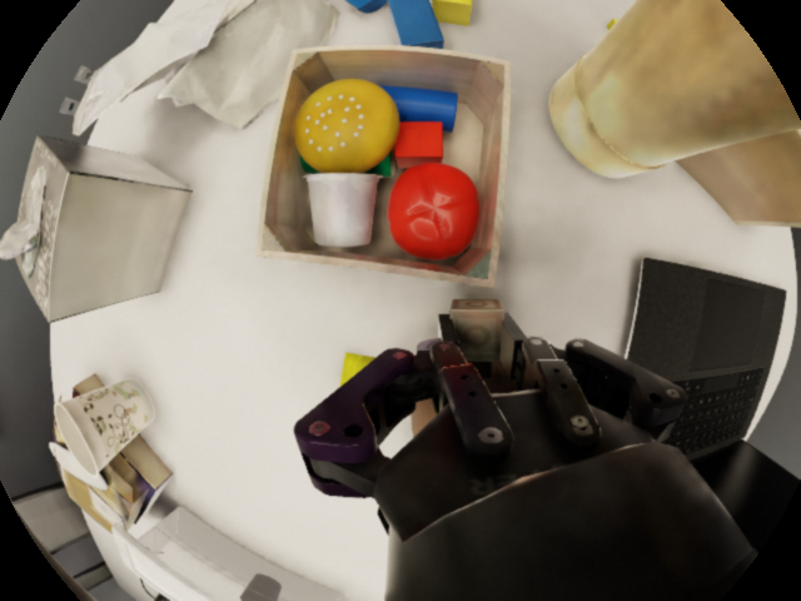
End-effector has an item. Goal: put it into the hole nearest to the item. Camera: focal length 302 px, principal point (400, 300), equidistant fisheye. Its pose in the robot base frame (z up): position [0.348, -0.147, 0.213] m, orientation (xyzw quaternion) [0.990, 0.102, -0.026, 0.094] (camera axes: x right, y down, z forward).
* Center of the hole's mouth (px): (470, 367)
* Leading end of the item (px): (475, 352)
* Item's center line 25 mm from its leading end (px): (476, 310)
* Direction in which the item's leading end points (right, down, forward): [0.04, 0.98, 0.19]
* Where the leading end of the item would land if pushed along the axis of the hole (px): (475, 362)
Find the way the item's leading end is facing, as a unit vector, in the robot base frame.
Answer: [0.24, -0.97, -0.02]
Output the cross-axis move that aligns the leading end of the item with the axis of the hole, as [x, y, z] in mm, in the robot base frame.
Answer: [-3.7, -0.9, 7.5]
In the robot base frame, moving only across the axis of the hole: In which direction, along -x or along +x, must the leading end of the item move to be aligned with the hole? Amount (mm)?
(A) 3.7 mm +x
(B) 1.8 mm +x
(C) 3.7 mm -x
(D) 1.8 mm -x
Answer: C
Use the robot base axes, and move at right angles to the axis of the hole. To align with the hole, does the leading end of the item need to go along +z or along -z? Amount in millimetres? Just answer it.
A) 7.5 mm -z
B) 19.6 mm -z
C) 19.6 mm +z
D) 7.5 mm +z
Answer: D
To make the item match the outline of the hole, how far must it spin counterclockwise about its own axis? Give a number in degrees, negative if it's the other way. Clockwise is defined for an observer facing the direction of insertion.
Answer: 6.9
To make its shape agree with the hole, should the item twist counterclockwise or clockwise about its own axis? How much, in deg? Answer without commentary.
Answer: Counterclockwise, 6.9°
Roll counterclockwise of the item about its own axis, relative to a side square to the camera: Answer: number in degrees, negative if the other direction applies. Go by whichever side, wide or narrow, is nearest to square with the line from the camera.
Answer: 1.6
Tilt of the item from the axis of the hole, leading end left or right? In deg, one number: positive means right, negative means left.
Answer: -0.2
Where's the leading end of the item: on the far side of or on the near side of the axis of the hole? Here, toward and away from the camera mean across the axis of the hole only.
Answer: Far side
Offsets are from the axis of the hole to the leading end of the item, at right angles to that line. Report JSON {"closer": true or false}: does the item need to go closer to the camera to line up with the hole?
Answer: {"closer": true}
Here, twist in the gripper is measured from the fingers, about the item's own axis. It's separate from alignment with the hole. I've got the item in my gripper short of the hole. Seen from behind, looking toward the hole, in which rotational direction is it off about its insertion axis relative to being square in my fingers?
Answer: Clockwise
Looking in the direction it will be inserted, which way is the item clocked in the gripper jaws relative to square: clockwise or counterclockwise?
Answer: Clockwise
